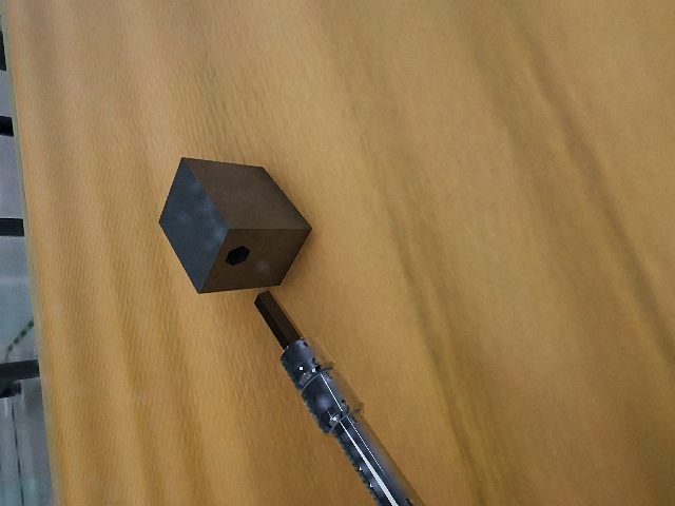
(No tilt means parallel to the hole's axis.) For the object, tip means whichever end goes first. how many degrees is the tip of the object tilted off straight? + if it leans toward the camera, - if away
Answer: -4°

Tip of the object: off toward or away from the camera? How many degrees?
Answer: Away, 4°

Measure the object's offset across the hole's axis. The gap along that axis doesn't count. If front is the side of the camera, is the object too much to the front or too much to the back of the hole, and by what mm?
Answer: Too much to the front, 2.1 mm.

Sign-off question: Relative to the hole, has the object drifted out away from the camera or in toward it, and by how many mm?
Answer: In toward the camera, 2.1 mm
